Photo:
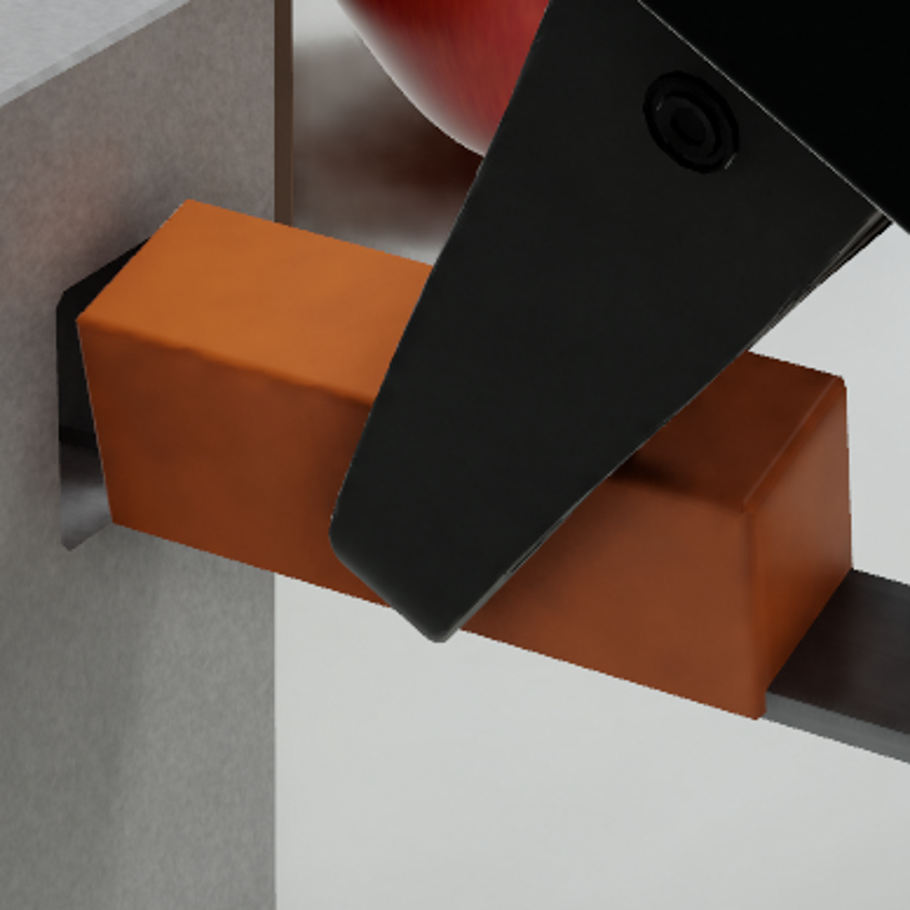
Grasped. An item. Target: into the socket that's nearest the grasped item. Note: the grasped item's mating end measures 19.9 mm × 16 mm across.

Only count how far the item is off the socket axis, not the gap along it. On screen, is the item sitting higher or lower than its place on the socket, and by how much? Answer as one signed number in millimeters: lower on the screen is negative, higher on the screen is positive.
+2 mm
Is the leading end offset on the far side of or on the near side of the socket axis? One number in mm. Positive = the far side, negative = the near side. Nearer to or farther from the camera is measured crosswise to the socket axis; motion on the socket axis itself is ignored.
-2
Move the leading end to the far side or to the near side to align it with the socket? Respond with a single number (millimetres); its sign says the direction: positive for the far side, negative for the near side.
2
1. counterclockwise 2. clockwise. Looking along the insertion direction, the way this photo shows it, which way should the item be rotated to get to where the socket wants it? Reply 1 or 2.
2
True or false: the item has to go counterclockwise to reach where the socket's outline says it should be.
False.
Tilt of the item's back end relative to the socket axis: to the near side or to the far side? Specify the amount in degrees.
Far side, 1.2 degrees
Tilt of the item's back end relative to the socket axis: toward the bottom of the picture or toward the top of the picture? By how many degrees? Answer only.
Down, 1.5 degrees
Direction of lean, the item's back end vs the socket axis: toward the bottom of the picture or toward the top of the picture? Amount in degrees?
Down, 1.5 degrees
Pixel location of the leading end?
(143, 360)
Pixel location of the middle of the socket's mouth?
(122, 386)
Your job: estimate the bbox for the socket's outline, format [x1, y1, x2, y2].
[55, 217, 185, 557]
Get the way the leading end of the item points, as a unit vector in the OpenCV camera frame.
[-0.87, -0.27, 0.41]
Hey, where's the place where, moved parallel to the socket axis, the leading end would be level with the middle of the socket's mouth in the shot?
(117, 353)
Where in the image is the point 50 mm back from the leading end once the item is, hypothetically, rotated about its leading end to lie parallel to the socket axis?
(765, 520)
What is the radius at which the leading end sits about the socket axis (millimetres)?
3 mm
